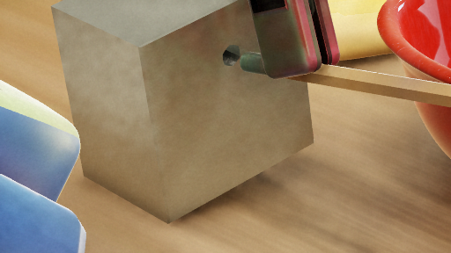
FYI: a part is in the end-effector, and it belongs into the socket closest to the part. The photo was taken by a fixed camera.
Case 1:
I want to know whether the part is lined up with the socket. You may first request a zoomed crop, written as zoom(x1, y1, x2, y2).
zoom(180, 10, 280, 110)
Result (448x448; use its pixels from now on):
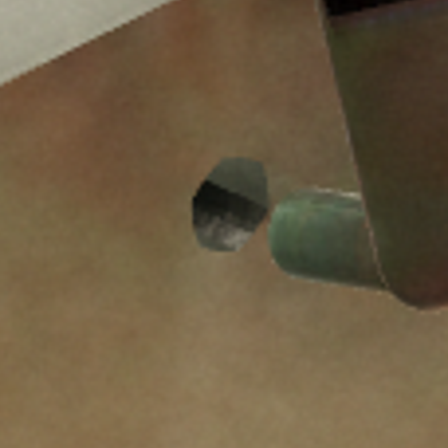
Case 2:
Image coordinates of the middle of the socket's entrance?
(230, 204)
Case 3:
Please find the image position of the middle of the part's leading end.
(297, 231)
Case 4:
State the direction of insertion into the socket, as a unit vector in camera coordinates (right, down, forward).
[-0.64, -0.31, 0.70]
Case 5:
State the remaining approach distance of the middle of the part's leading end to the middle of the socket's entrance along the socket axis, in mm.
11.6 mm
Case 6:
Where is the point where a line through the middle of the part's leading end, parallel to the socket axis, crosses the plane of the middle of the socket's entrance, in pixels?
(197, 187)
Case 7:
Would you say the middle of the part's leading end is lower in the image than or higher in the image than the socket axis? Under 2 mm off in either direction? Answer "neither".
neither
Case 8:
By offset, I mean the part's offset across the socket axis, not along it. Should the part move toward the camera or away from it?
away
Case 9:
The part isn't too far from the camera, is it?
No, it isn't.
